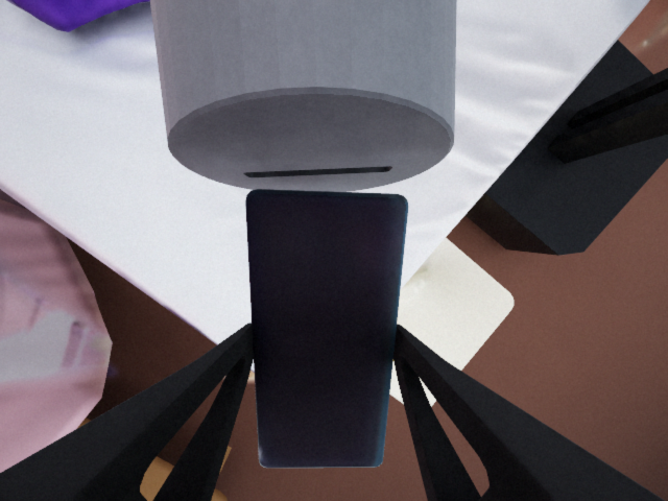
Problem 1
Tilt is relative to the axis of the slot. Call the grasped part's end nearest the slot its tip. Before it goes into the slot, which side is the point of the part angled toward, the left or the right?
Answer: It's angled toward the right.

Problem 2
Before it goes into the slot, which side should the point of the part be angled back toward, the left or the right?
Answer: It should be angled back toward the left.

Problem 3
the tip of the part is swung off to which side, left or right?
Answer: right

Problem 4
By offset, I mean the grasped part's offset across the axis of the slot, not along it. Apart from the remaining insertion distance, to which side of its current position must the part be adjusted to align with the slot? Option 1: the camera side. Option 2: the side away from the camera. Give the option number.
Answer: 2

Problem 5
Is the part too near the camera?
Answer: Yes

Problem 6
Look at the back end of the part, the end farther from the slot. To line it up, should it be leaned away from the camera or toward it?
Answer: Toward it

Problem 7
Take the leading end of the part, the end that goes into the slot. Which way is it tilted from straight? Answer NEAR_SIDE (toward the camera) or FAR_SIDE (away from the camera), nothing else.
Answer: NEAR_SIDE

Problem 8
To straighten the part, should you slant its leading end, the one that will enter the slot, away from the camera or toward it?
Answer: away

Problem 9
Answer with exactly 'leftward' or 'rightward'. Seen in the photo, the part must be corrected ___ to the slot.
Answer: leftward

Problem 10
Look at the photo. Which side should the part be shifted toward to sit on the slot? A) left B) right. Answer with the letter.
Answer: A

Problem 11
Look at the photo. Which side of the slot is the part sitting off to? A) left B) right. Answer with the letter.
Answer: B
